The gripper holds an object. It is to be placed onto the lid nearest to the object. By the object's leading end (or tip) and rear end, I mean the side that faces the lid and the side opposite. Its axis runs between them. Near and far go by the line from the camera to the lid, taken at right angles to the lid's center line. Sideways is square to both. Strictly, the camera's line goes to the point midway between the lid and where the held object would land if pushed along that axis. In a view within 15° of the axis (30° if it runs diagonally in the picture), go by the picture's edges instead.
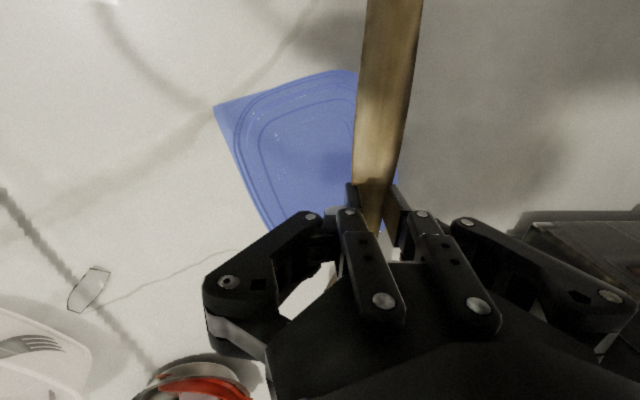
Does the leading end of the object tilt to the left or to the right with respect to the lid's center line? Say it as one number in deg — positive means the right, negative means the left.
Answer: 8

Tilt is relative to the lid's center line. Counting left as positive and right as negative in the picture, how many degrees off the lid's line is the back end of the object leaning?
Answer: 8°

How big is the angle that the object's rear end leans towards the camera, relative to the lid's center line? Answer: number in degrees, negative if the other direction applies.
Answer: 12

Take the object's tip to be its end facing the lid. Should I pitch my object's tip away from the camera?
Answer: No.

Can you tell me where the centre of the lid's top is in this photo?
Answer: [325, 180]

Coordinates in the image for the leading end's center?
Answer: [369, 218]

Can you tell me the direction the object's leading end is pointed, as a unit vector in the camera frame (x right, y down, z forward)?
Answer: [0.02, -0.43, 0.90]

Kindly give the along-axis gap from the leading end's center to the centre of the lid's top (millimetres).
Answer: 63

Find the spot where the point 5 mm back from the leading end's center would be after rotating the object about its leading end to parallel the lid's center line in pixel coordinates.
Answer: [372, 222]

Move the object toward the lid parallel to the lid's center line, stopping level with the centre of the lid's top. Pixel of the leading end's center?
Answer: [343, 174]
